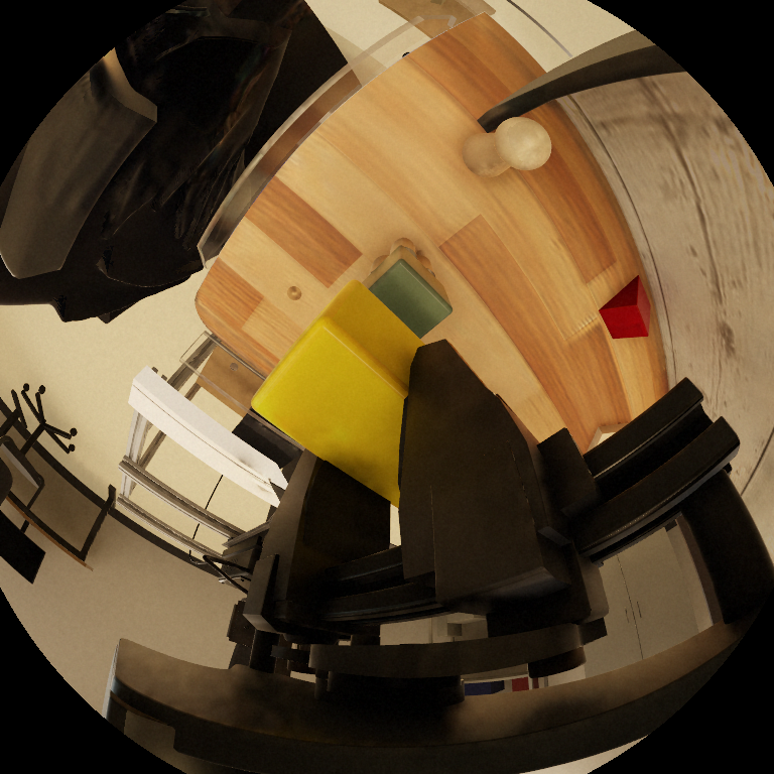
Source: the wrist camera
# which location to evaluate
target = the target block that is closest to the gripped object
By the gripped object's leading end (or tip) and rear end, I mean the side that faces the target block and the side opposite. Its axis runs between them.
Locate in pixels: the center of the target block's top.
(400, 311)
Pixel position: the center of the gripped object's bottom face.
(399, 383)
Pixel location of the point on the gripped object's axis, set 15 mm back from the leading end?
(395, 416)
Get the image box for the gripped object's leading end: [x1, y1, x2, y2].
[291, 275, 497, 458]
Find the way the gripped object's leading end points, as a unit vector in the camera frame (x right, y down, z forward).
[0.10, -0.56, 0.82]
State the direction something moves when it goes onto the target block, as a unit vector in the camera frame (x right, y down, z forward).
[0.04, -0.61, 0.79]
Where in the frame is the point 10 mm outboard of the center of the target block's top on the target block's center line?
(400, 322)
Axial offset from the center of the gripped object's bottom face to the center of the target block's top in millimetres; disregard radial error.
32.4 mm
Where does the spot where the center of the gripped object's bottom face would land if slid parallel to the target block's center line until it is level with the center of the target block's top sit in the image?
(400, 332)
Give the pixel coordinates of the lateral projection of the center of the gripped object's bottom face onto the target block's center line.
(400, 357)
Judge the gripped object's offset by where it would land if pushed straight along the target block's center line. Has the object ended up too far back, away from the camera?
Yes
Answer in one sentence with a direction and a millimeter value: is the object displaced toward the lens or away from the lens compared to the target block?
It is displaced 8.7 mm away from the lens.
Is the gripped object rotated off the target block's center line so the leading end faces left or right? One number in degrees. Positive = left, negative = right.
-3
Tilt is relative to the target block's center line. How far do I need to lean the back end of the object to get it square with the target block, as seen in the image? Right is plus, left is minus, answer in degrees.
3°
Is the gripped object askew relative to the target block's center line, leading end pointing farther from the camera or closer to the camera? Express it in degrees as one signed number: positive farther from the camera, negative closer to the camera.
3
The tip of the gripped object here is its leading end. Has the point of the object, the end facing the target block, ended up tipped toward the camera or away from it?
Away from it
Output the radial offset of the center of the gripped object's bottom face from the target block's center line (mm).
8.7
